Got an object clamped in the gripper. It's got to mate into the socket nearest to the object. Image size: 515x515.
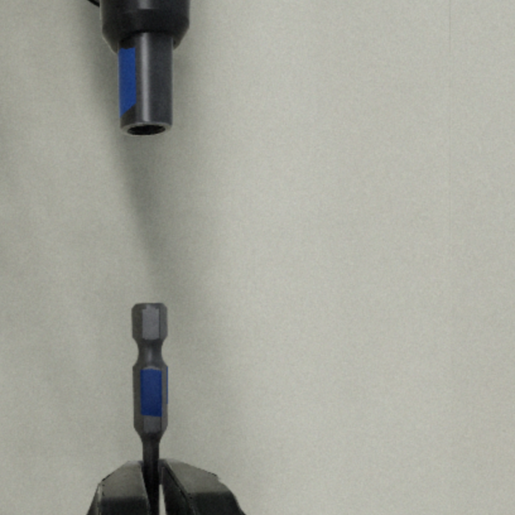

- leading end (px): [149, 302]
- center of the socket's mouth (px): [146, 130]
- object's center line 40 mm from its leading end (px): [151, 492]
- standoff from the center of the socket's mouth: 32.5 mm
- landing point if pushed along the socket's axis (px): [147, 121]
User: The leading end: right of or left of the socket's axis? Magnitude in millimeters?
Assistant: right, 0.3 mm
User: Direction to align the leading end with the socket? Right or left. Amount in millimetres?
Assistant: left, 0.3 mm
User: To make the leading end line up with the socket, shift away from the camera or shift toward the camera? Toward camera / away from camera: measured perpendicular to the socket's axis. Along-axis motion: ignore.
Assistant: away
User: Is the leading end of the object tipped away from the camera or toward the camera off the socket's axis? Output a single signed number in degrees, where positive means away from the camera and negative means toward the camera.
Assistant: 3
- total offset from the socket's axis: 6.1 mm
